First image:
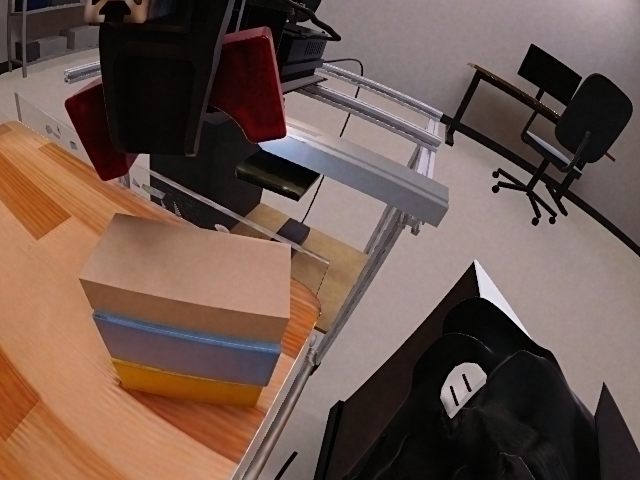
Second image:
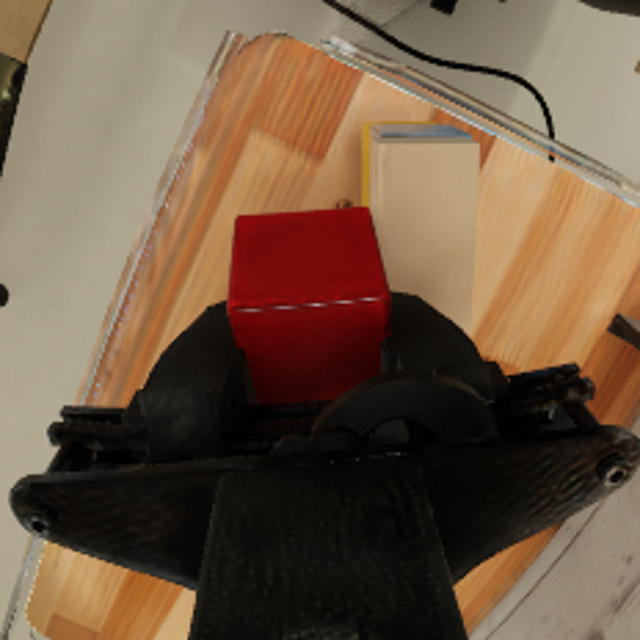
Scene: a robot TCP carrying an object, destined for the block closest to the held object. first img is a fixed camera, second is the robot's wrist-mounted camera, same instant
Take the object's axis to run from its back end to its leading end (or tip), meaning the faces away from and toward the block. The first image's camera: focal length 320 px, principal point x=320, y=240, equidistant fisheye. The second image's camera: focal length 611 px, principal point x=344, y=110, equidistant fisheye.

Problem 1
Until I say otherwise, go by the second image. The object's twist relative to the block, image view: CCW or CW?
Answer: CCW

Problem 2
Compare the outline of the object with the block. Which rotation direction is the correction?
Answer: Clockwise

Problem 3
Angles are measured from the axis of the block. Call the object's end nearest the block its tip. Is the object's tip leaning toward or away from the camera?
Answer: It's leaning toward the camera.

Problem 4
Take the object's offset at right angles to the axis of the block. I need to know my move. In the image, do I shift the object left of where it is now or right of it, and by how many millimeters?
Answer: Right of it, 33.2 mm

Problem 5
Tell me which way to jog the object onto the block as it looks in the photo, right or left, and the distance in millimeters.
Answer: Right, 33.2 millimeters

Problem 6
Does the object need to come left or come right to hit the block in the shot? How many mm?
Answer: Right, 33.2 mm
